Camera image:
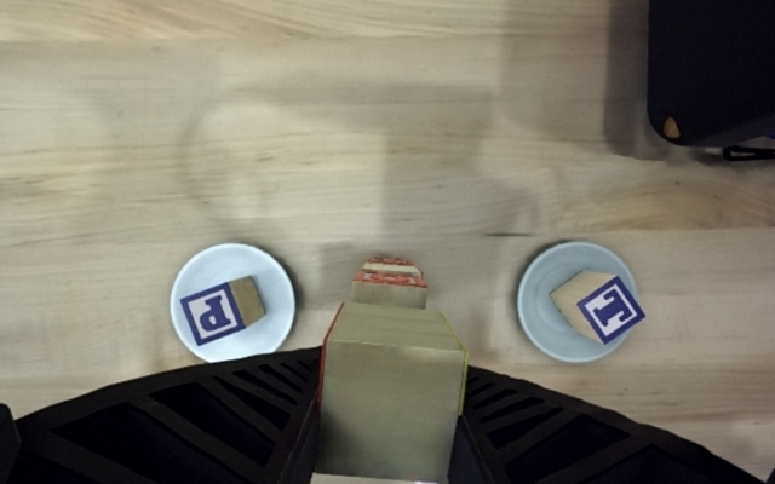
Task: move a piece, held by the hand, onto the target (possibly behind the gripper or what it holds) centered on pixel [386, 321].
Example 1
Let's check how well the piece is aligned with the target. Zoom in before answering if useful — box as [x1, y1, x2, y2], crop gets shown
[270, 230, 520, 480]
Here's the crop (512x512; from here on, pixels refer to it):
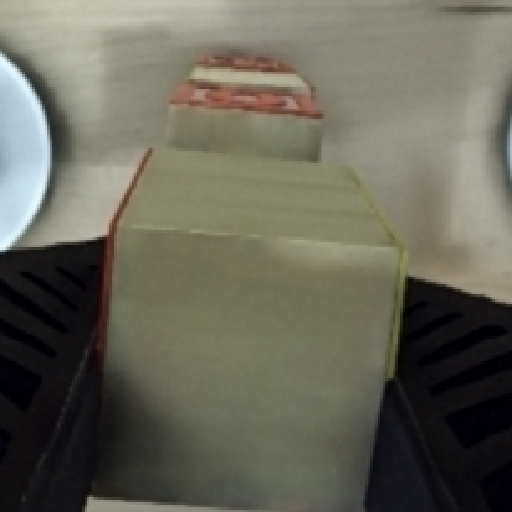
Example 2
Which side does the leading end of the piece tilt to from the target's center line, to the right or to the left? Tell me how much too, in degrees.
0 degrees
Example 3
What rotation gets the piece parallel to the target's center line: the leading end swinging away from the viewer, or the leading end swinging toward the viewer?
away
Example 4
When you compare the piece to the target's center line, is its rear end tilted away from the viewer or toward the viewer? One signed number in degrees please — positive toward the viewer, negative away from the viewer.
-3
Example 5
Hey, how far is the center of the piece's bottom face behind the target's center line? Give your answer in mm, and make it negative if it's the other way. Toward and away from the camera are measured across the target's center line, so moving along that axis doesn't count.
3.2
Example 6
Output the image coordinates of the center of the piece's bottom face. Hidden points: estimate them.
(240, 250)
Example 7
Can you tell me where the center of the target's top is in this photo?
(239, 186)
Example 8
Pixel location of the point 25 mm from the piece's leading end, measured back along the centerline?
(244, 352)
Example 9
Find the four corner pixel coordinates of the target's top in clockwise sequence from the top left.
(169, 99), (325, 113), (309, 273), (154, 259)
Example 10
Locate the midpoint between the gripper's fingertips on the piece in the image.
(243, 251)
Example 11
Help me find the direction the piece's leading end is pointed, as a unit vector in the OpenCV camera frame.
[-0.02, -0.06, 1.00]
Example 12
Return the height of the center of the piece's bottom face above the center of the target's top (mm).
22.2 mm
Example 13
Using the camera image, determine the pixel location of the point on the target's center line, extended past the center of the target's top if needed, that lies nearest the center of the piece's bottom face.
(241, 229)
